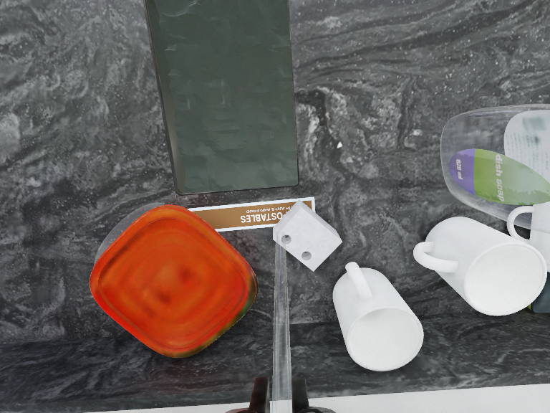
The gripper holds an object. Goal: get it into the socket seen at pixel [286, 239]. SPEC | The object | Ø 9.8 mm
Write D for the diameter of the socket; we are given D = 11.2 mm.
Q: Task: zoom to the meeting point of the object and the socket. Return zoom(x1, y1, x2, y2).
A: zoom(230, 180, 330, 280)
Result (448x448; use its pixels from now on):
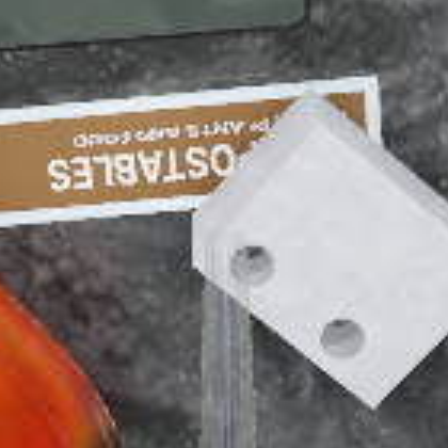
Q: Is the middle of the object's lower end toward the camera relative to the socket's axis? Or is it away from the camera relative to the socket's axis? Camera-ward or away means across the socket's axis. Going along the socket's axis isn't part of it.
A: Toward
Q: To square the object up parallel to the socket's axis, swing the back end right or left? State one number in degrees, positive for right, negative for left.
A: 1
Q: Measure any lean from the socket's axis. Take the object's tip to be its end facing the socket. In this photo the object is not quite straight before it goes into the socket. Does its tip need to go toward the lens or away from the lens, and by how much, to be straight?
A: Away from the lens, 5°
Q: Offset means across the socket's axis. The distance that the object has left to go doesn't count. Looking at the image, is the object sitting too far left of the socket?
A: Yes
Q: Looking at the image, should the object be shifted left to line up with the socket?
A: No
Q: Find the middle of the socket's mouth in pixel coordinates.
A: (251, 266)
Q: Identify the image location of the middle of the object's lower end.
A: (225, 240)
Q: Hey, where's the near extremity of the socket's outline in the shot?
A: (250, 244)
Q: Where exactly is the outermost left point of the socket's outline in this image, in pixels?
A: (229, 267)
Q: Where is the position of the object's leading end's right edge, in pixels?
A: (246, 239)
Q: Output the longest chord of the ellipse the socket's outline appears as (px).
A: 46 px
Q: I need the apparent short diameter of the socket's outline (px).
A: 42 px
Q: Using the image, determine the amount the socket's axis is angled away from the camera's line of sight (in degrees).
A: 22 deg
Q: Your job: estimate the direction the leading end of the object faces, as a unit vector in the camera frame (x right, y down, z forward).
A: [0.01, -0.34, 0.94]
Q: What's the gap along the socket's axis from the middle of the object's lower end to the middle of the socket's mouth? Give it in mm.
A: 4 mm
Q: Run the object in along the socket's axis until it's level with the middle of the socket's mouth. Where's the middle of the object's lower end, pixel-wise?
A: (225, 234)
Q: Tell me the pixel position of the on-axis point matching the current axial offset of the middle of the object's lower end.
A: (252, 272)
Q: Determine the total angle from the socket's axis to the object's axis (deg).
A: 5 deg
